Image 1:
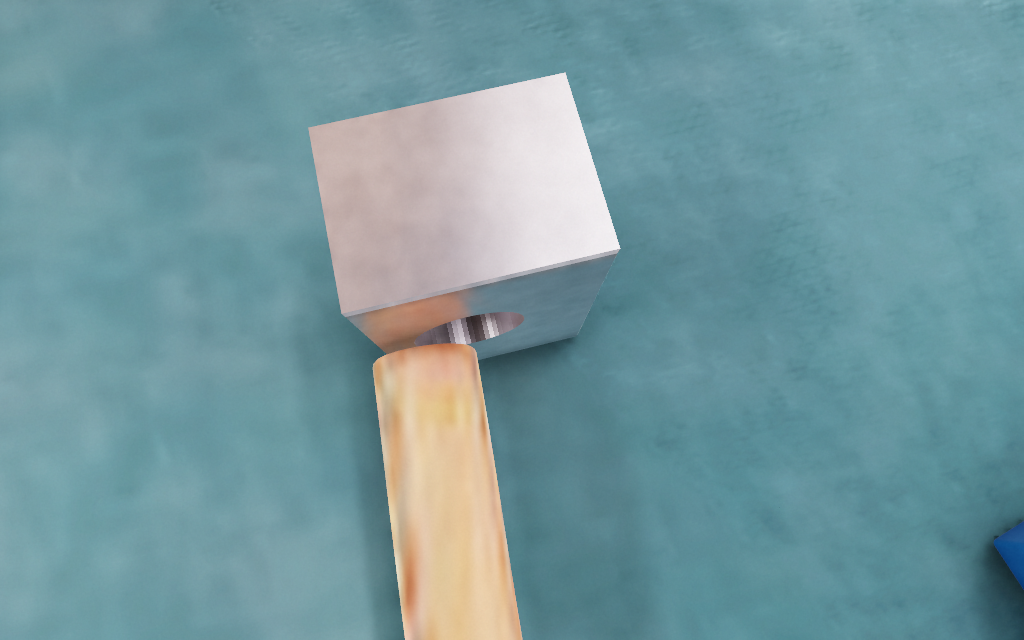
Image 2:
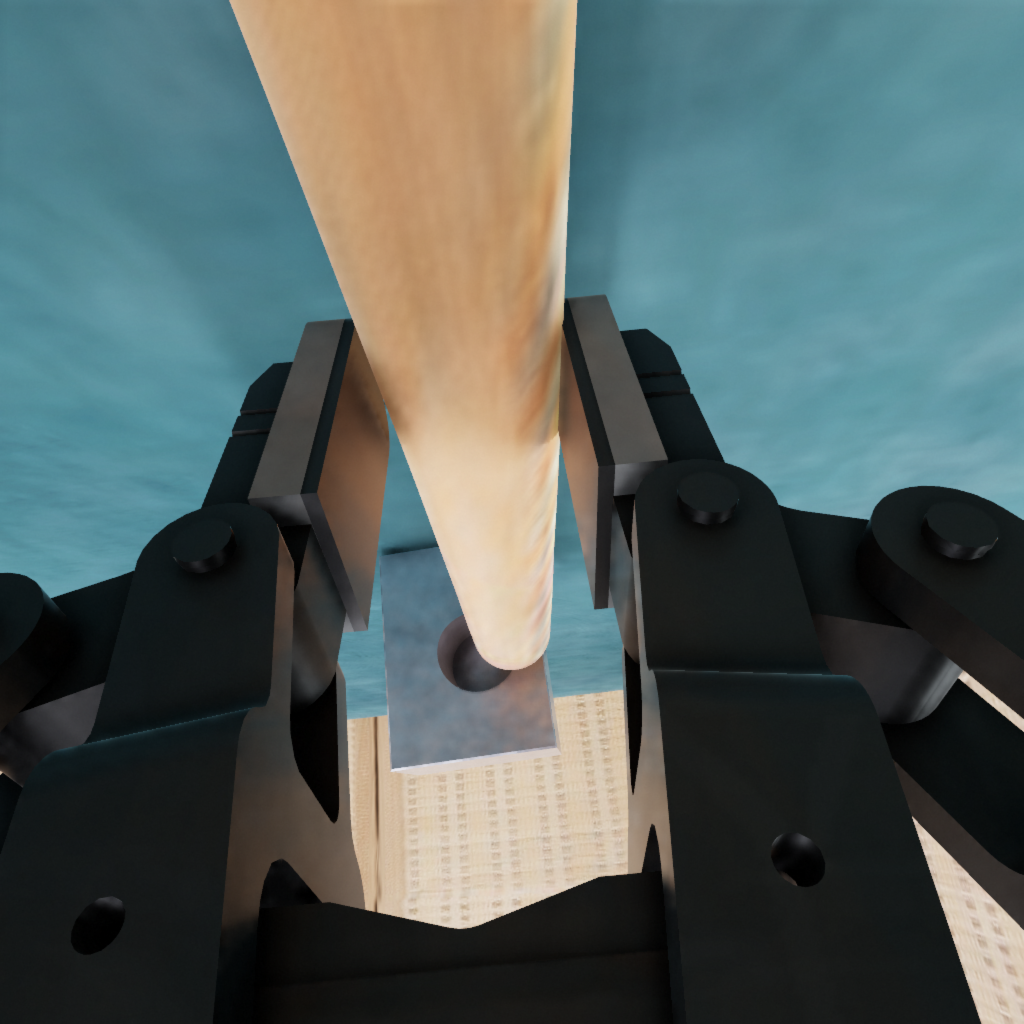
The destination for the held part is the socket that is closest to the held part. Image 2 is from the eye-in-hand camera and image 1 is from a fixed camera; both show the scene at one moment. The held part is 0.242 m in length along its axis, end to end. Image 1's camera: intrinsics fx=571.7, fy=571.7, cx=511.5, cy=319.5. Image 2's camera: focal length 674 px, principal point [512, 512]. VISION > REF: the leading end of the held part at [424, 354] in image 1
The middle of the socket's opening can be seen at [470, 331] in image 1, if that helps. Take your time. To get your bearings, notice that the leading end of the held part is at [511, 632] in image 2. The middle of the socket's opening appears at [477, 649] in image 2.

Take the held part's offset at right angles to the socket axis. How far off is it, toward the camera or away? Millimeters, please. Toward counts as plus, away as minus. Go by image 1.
-4.5 mm

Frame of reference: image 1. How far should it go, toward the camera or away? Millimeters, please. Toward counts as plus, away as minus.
+4.5 mm

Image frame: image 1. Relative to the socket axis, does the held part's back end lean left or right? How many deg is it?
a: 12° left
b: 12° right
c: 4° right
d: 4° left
d

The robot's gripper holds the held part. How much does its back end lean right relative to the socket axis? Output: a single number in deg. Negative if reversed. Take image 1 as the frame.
-4

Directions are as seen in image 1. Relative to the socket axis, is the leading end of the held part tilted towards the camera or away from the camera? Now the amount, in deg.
Towards, 1°
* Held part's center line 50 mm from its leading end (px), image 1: [454, 562]
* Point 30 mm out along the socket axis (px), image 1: [498, 451]
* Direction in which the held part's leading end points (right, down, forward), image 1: [-0.17, -0.96, 0.23]
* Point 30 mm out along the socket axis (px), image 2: [462, 630]
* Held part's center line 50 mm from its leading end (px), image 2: [504, 586]
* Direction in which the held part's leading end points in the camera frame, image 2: [0.04, 0.41, 0.91]
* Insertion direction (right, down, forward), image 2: [0.10, 0.39, 0.92]
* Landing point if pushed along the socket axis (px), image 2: [512, 633]
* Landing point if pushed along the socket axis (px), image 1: [422, 346]

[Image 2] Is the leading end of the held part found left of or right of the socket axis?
Right

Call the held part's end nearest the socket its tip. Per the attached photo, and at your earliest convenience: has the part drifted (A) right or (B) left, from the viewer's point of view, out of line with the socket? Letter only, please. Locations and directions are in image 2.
A
